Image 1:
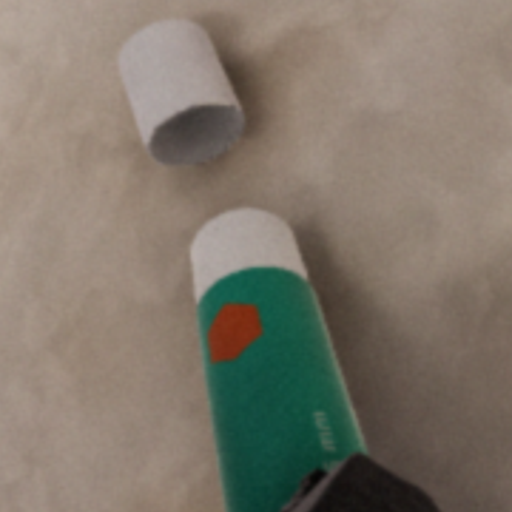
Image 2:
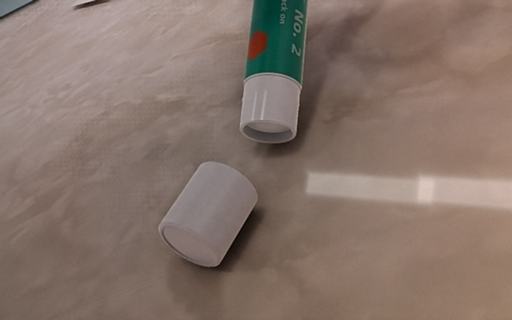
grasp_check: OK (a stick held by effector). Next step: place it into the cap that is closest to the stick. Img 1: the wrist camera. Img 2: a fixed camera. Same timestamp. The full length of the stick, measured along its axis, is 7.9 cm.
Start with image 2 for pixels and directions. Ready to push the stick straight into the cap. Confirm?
Not yet. Swing the stick's tail end 24° right and 11° away from the camera, pivoting on its leading end. Shift the stick 0.0017 m left. Then slide it straight in.
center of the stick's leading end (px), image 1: (242, 248)
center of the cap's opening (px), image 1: (196, 136)
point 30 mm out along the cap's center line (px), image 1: (253, 276)
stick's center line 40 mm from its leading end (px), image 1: (285, 432)
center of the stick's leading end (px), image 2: (267, 132)
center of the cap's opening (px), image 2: (227, 185)
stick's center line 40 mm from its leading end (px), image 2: (278, 24)
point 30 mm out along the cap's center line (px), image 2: (271, 116)
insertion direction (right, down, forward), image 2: [-0.44, 0.71, -0.55]
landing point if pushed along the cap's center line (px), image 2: (232, 189)
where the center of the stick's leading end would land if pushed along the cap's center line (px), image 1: (199, 140)
